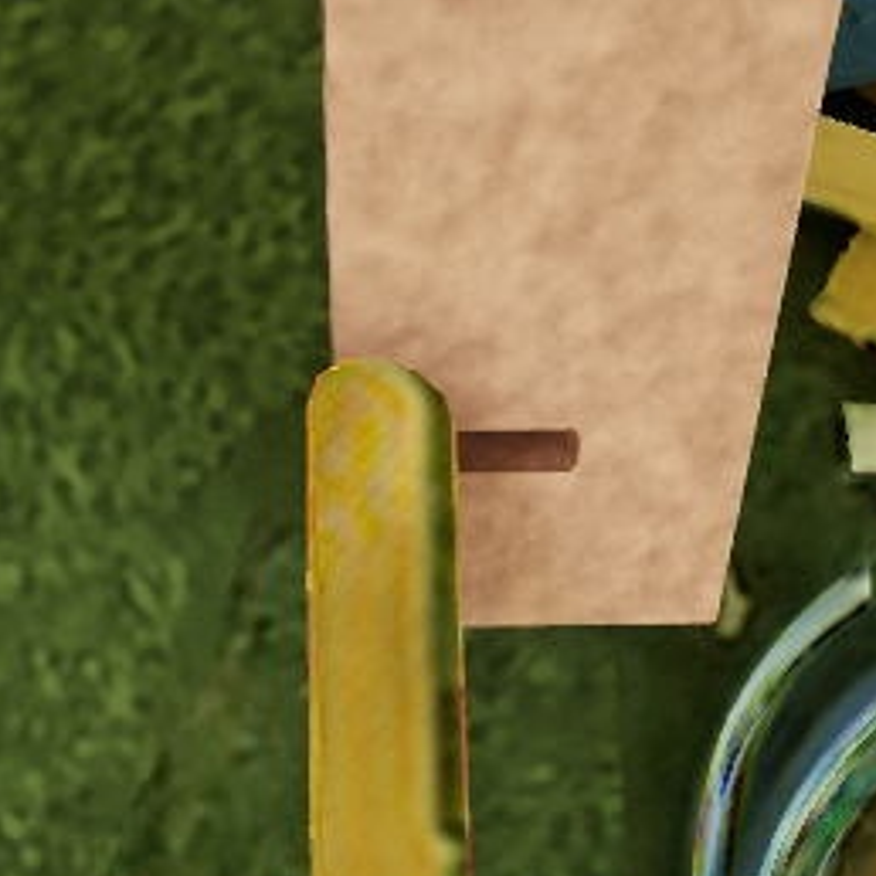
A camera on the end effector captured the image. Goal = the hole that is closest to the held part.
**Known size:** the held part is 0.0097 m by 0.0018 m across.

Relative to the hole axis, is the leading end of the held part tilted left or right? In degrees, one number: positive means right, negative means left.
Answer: +2
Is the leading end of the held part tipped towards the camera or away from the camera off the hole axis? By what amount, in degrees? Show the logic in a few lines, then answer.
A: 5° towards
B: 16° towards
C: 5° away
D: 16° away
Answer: Leading end at (378, 363)
30 mm back along its center line: (390, 786)
If it were straight, that would be at (393, 699)
The difference has a component of 99.9 px away from the camera
At about 12.28 px/mm, that's 99.9 / 12.28 = 8.1 mm
Its back end leans asin(8.1 / 30) = 16° that way, so its leading end points towards the camera
Answer: B
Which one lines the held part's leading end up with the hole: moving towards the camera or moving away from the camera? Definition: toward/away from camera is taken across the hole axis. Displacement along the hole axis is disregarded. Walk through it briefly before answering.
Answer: Leading end at (378, 363), hole at (498, 451)
Gap along the axis ≈ 2.8 mm
Pushed straight in, it lands at (377, 336)
Its miss has a component of 125.4 px towards the camera
Scale that way ≈ 13.12 px/mm
Offset = 125.4 / 13.12 = 9.6 mm
Answer: away
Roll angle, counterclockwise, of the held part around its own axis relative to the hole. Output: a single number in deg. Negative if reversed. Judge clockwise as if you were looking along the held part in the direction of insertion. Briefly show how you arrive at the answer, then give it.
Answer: Across its leading end, its midline runs from (325, 355) to (431, 371)
Matched to the hole, that would run from (324, 363) to (433, 363)
So it's rolled about 12° clockwise
Answer: -12
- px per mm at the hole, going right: 14.3
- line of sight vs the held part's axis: 51°
